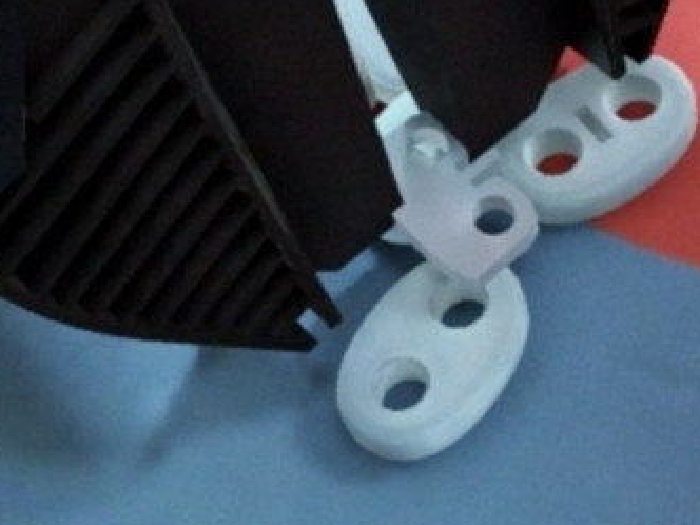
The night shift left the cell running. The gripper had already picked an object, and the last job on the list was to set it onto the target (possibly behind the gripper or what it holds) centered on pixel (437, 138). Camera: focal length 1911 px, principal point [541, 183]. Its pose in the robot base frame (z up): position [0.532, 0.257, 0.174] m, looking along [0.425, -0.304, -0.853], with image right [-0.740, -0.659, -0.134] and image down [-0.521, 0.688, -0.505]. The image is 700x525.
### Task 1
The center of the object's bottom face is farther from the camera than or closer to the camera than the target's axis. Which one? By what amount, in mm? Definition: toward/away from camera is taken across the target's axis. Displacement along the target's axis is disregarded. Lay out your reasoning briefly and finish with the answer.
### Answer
Bottom at [453, 201], target at [437, 138]
Gap along the axis ≈ 2.7 mm
Pushed straight on, it lands at [458, 214]
Its miss has a component of 79.2 px closer to the camera
Scale that way ≈ 8.19 px/mm
Offset = 79.2 / 8.19 = 9.7 mm
=> 9.7 mm closer

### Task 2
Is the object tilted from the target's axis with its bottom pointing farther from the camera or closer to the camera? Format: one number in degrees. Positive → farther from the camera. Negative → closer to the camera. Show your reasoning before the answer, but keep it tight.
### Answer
Bottom at [453, 201]
10 mm back along its center line: [445, 157]
If it were straight, that would be at [435, 149]
The difference has a component of 10.2 px closer to the camera
At about 8.73 px/mm, that's 10.2 / 8.73 = 1.2 mm
Its rear end leans asin(1.2 / 10) = 7° that way, so its bottom points farther from the camera
=> 7

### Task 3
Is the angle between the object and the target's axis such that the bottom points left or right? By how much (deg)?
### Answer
4 degrees left

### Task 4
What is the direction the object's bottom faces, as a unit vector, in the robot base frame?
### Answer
[0.14, 0.00, -0.99]

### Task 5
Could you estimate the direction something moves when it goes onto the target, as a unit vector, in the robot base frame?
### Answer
[0.00, 0.00, -1.00]

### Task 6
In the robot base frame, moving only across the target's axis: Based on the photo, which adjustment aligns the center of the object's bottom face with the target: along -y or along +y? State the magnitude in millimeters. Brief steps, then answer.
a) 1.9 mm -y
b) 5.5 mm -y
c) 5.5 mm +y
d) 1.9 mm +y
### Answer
Move right ≈ 0.6 mm, along [-0.51, -0.86, 0.00]
Move farther from the camera ≈ 9.7 mm, along [0.86, -0.51, 0.00]
y: 0.6 × -0.86 + 9.7 × -0.51 = -5.5 mm
=> b

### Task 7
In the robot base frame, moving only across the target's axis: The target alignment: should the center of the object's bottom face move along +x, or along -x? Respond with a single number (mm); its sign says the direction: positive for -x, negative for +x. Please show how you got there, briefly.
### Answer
Move right ≈ 0.6 mm, along [-0.51, -0.86, 0.00]
Move farther from the camera ≈ 9.7 mm, along [0.86, -0.51, 0.00]
x: 0.6 × -0.51 + 9.7 × 0.86 = 8.0 mm
=> -8.0

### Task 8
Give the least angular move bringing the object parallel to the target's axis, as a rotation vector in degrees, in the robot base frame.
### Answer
[0, 8, 0]

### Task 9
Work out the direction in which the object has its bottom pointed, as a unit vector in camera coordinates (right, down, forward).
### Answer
[0.03, 0.43, 0.90]

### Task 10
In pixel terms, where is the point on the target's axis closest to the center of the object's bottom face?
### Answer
[433, 124]
